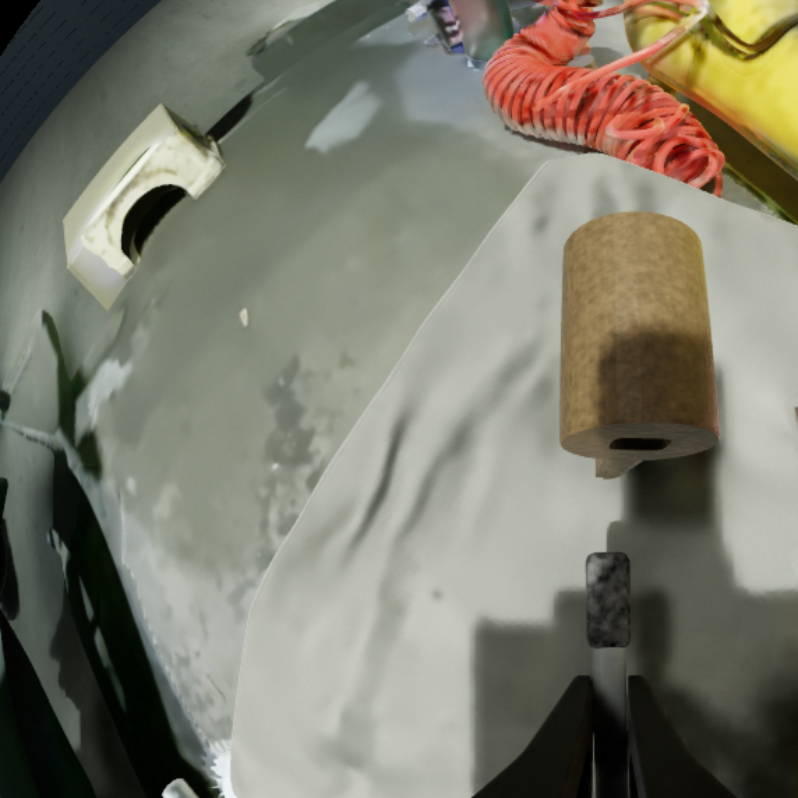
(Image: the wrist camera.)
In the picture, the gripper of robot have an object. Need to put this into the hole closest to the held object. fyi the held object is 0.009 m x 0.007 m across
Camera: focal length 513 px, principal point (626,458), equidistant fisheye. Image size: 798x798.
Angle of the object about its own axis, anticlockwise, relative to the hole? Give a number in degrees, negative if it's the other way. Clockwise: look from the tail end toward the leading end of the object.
4

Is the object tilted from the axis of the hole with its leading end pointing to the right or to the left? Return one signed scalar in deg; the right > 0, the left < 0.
1

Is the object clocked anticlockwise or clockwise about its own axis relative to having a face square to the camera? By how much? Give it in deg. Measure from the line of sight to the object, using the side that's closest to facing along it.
5° clockwise

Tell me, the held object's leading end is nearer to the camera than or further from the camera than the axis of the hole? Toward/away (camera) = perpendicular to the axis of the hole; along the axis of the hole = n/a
further

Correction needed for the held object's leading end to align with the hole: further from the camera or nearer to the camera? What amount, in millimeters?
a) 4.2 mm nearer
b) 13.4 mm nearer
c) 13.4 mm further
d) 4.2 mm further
a

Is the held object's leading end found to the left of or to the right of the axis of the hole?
left

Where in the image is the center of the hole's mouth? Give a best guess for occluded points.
(639,444)

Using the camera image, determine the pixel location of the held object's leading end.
(607,552)

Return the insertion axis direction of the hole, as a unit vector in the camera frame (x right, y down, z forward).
[-0.03, -0.98, 0.21]

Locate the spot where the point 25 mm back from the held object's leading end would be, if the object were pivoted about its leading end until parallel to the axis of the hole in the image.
(610,670)

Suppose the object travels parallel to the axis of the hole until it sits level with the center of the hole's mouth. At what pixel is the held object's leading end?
(605,449)
